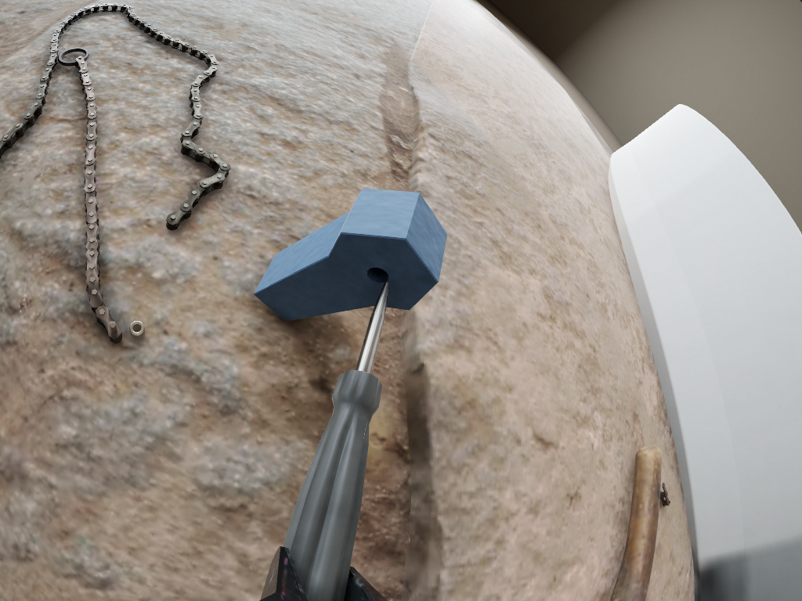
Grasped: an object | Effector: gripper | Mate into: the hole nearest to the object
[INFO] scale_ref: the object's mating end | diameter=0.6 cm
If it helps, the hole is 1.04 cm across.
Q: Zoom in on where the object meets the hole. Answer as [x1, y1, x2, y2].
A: [330, 250, 440, 360]
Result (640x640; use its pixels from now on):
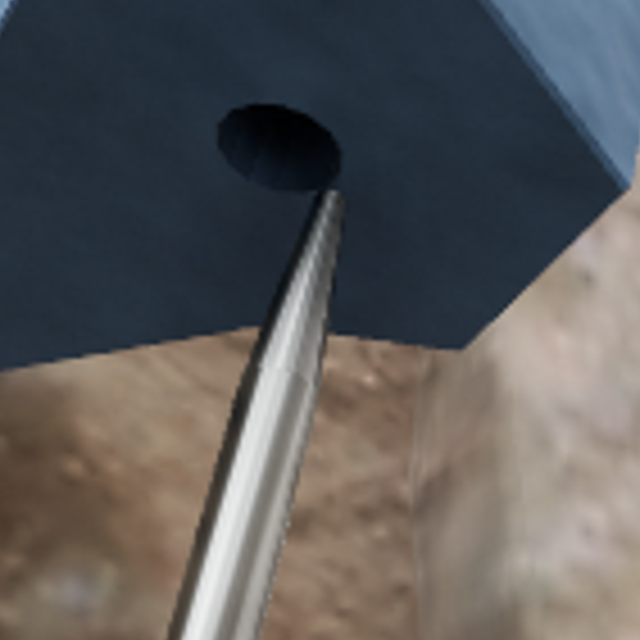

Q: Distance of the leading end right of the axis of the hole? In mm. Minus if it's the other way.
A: 5

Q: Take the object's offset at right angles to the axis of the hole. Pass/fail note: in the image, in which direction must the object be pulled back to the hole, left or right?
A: Left

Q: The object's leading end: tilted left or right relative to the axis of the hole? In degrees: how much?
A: left, 1 deg

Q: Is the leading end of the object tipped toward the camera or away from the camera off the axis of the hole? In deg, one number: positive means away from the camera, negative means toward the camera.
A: 6

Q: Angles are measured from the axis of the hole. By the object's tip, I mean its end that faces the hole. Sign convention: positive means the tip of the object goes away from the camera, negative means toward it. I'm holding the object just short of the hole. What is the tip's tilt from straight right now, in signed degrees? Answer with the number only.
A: 6

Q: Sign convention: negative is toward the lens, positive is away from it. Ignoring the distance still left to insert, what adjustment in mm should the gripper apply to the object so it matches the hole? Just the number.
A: -2

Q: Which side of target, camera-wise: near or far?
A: Far.
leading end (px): [331, 198]
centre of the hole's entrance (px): [278, 149]
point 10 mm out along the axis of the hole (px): [247, 245]
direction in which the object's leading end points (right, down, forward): [0.16, -0.71, 0.68]
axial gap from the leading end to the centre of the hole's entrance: 1 mm
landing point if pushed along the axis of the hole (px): [335, 185]
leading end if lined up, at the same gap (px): [274, 162]
